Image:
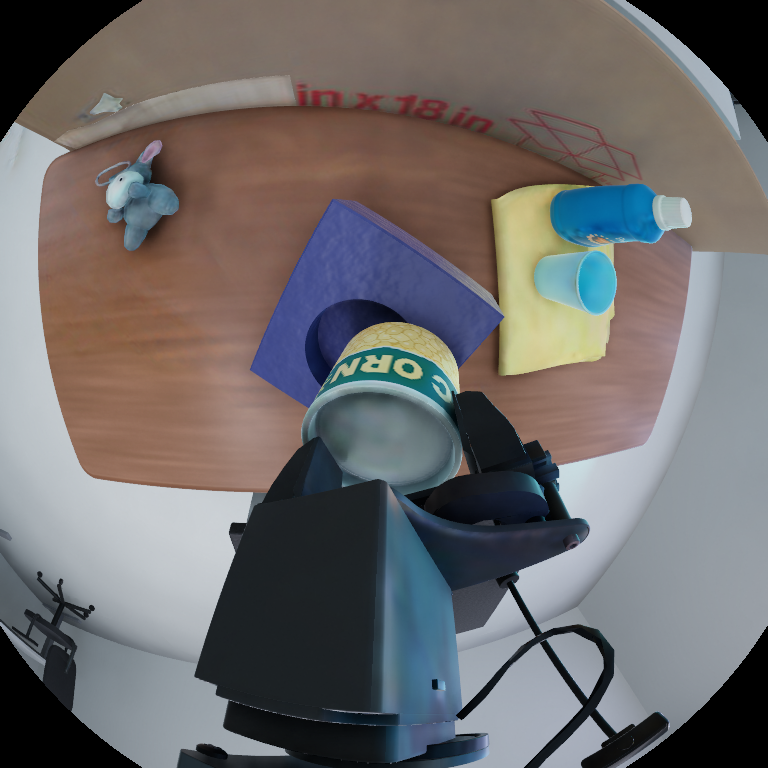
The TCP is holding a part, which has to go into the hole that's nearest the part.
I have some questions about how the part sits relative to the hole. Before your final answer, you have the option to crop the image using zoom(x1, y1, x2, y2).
zoom(300, 200, 630, 530)
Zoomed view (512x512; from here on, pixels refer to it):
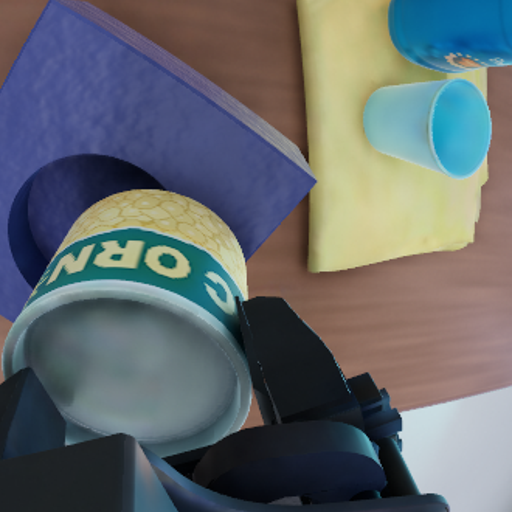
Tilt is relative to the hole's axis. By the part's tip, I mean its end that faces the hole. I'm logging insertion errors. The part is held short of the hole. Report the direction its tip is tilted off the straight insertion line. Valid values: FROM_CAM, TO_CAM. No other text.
TO_CAM
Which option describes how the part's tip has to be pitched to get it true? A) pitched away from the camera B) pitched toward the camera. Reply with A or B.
A
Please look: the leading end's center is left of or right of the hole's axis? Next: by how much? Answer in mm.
Right, 22.8 mm
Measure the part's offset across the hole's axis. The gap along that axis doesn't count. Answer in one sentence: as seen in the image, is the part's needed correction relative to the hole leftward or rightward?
Its needed correction is leftward.
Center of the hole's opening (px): (94, 244)
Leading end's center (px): (152, 275)
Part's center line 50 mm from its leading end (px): (128, 374)
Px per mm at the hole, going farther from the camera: 2.4
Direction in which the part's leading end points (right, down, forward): [0.16, -0.54, 0.83]
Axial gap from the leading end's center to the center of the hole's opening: 5.8 mm
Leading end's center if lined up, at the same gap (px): (90, 251)
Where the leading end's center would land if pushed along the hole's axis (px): (154, 267)
